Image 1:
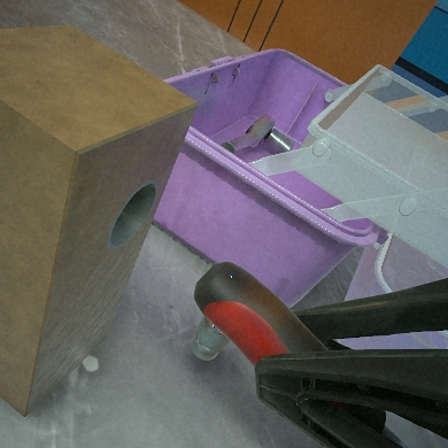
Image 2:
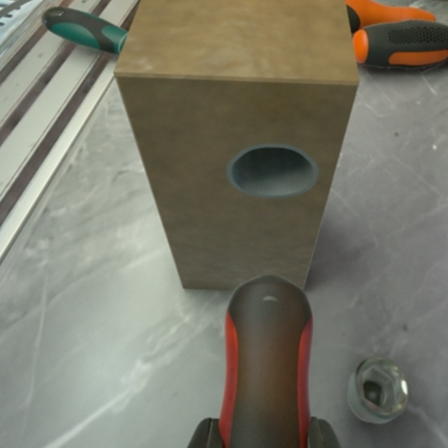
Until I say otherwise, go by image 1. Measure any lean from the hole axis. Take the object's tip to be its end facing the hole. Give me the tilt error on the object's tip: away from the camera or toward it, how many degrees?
Toward the camera, 7°

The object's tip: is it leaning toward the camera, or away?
toward

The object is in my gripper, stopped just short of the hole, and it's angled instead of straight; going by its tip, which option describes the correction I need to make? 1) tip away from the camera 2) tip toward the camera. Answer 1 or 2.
1

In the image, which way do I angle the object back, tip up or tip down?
Tip down

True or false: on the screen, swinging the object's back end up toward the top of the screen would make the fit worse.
False

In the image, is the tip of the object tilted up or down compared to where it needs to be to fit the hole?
up

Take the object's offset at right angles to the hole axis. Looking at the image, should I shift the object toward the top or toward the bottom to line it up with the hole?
Shift it toward the top of the image.

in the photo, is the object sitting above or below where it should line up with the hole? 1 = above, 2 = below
2

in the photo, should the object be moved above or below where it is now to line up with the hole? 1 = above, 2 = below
1

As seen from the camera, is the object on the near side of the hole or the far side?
far
